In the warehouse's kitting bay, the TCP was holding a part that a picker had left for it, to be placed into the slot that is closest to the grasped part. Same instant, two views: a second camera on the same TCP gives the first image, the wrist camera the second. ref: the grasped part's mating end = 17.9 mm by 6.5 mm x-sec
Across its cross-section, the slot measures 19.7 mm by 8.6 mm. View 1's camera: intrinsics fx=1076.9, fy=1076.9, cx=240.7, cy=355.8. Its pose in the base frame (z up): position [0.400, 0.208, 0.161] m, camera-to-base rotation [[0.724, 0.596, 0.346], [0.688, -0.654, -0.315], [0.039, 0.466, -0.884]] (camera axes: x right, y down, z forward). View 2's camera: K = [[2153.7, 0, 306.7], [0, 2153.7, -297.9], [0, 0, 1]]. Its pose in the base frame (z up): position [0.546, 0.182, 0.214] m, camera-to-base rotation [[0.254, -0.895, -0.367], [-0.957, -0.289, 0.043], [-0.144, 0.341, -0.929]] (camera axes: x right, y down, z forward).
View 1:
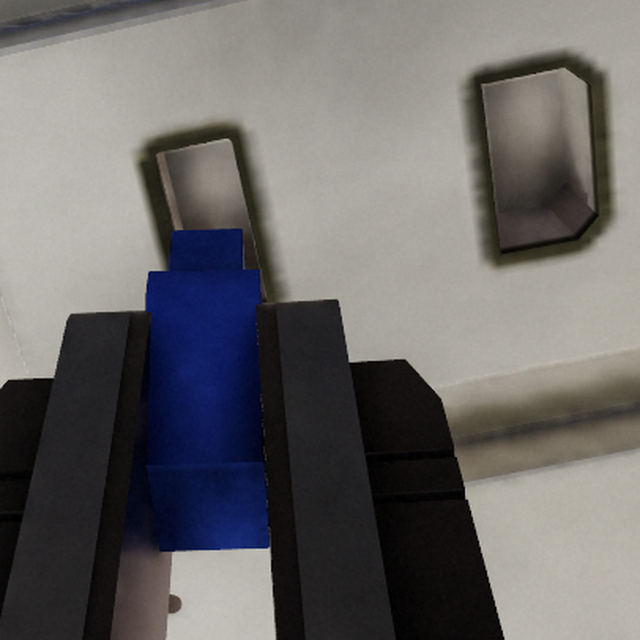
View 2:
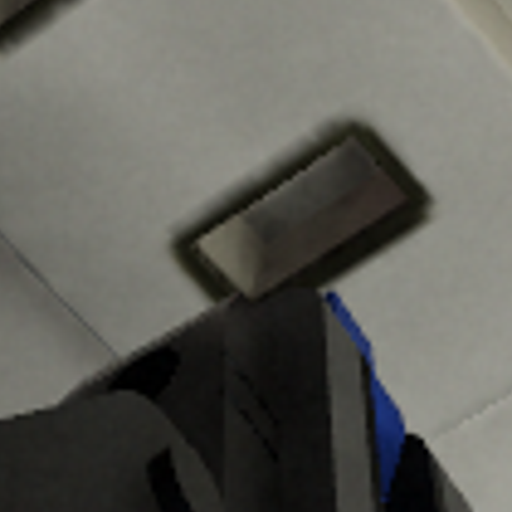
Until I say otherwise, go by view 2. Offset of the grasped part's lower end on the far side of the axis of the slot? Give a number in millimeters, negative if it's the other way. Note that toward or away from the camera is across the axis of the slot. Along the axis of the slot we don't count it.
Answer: 0
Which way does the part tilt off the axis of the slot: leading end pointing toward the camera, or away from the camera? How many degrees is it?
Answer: Away, 6 degrees
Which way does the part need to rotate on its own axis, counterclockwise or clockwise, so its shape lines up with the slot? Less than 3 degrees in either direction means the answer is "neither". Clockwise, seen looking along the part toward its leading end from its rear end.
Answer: Counterclockwise
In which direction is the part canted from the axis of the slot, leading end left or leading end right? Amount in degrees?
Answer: Left, 9 degrees
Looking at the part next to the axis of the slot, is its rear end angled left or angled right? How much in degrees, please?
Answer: Right, 9 degrees
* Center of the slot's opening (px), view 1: [213, 231]
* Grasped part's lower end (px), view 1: [214, 308]
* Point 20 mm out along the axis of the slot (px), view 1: [216, 307]
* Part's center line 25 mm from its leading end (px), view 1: [210, 498]
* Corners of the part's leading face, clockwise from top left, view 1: [171, 230], [242, 226], [253, 379], [189, 382]
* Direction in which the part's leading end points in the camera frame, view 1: [-0.01, -0.62, 0.79]
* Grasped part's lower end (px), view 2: [261, 368]
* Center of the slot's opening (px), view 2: [298, 226]
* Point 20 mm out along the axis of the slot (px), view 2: [262, 363]
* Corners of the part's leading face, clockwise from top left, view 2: [149, 392], [333, 288], [374, 345], [192, 447]
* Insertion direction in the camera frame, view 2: [0.14, -0.34, 0.93]
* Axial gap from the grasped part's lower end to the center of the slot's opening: 20 mm
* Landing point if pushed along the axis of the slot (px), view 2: [298, 228]
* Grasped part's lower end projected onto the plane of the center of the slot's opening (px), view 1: [211, 230]
